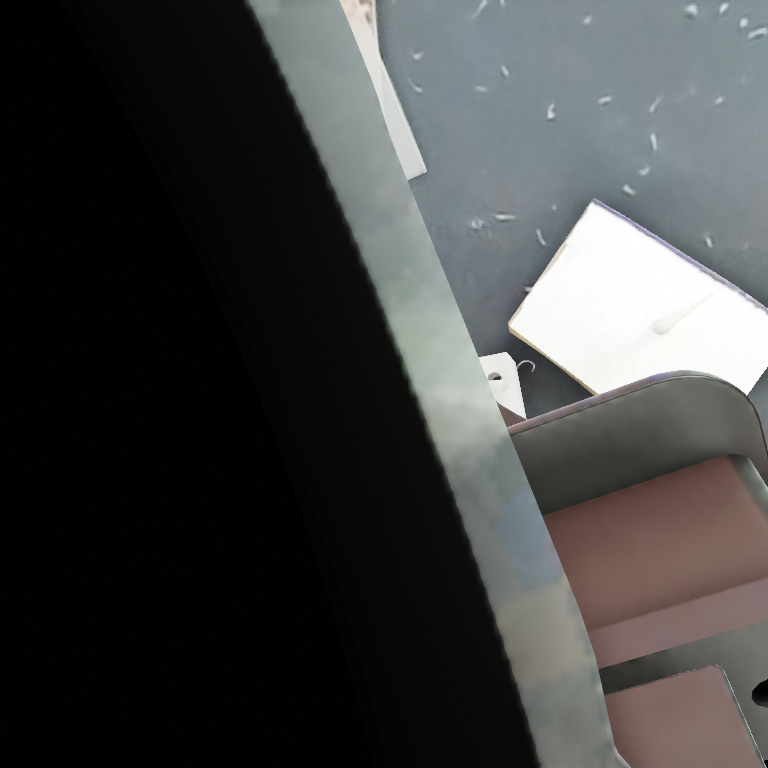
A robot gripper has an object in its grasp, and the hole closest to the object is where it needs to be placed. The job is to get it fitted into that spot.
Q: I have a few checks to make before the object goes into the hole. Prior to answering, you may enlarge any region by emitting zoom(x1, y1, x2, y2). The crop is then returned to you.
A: zoom(470, 330, 570, 430)
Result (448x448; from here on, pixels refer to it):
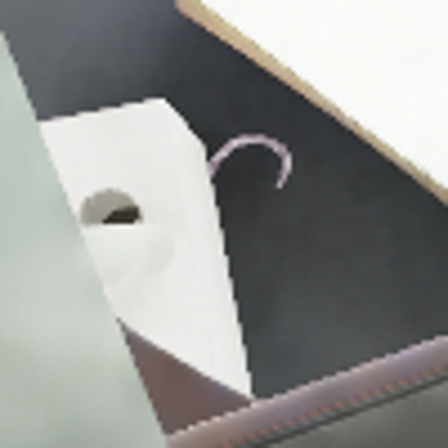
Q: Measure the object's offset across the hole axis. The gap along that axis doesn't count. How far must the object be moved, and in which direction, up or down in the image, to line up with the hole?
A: 2.6 mm up
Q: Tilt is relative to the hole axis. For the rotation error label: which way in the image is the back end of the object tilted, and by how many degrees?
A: Right, 2°
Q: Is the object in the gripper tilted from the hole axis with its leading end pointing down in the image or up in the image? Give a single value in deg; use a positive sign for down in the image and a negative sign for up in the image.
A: -6
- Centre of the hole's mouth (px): (109, 222)
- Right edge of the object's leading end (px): (174, 249)
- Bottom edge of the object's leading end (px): (148, 276)
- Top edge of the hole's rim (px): (108, 188)
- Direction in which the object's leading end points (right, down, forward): [0.21, -0.02, 0.98]
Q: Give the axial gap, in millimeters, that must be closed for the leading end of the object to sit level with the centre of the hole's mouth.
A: Unclear from nearly end-on: roughly 0 to 16 mm. A look from the side would help.
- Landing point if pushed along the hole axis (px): (147, 249)
